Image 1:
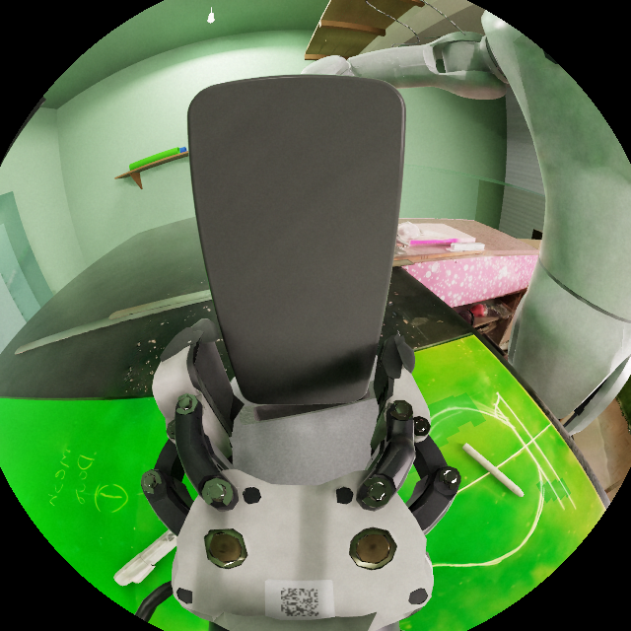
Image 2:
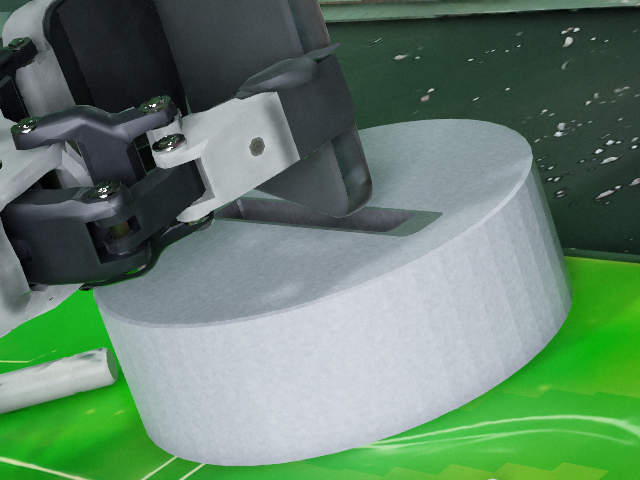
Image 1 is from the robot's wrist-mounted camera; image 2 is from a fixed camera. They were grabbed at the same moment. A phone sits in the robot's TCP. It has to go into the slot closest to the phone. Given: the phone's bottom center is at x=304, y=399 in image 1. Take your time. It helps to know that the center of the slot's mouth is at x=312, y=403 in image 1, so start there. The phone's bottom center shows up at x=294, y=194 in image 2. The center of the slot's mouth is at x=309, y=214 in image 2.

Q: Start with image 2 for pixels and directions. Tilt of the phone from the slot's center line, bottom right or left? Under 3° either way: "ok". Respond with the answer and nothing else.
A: ok

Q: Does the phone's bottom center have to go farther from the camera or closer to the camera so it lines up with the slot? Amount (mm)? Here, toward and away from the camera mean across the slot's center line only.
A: 4.1 mm closer

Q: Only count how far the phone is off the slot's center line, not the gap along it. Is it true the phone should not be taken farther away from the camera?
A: Yes

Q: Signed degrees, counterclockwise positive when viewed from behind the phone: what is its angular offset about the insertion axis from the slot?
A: -10

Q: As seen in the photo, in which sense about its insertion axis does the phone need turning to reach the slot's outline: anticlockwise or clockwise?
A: anticlockwise

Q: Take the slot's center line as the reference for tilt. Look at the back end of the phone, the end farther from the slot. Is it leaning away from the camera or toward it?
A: Toward it

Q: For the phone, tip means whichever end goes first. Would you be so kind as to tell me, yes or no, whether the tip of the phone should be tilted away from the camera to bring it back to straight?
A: No

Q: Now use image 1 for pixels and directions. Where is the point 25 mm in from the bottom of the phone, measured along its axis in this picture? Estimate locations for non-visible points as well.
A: x=303, y=374

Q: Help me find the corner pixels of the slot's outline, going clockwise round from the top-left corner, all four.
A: x=253, y=407, x=365, y=384, x=372, y=397, x=254, y=421

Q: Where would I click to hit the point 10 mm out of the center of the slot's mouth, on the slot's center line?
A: x=311, y=395

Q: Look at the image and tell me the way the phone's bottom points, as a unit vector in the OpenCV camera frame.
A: [0.00, 0.82, 0.57]

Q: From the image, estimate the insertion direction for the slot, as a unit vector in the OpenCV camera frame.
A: [0.06, 0.82, 0.56]

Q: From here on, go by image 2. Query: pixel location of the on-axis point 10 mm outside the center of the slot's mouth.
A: x=299, y=184

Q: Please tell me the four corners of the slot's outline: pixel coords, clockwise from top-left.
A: x=209, y=216, x=238, y=198, x=418, y=213, x=389, y=232

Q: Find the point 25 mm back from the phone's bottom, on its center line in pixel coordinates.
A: x=269, y=117

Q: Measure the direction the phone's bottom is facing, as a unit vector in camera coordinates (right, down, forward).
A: [0.28, 0.87, 0.40]

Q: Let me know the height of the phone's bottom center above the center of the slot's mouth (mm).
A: 6.0

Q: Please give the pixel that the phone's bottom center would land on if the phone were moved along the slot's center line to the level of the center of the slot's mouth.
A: x=300, y=213

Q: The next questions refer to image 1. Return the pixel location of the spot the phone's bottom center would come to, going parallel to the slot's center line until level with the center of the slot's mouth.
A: x=305, y=404
